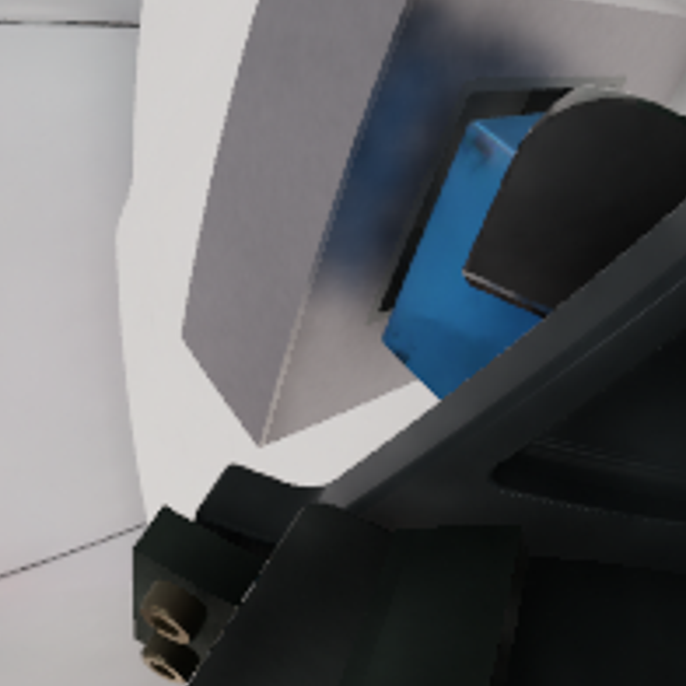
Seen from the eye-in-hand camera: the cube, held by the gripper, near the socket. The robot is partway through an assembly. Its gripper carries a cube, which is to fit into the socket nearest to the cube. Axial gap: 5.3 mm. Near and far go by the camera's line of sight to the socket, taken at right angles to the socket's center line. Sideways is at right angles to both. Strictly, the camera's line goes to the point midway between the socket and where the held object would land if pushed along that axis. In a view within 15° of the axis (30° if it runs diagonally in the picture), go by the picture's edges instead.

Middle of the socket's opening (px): [504, 193]
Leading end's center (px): [505, 216]
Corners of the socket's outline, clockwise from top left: [469, 92], [617, 85], [528, 260], [377, 314]
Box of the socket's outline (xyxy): [377, 85, 617, 314]
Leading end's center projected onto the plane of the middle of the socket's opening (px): [487, 201]
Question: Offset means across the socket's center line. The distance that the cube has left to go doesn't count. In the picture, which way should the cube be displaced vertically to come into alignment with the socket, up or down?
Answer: Up
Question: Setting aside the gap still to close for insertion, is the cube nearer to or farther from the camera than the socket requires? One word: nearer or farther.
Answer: nearer
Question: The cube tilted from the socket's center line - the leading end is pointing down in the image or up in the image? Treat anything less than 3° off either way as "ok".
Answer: ok
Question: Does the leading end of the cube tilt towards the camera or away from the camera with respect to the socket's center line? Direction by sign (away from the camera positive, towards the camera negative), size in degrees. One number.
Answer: 0
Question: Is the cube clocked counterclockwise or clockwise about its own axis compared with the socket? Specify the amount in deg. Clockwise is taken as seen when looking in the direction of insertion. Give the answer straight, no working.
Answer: 0°
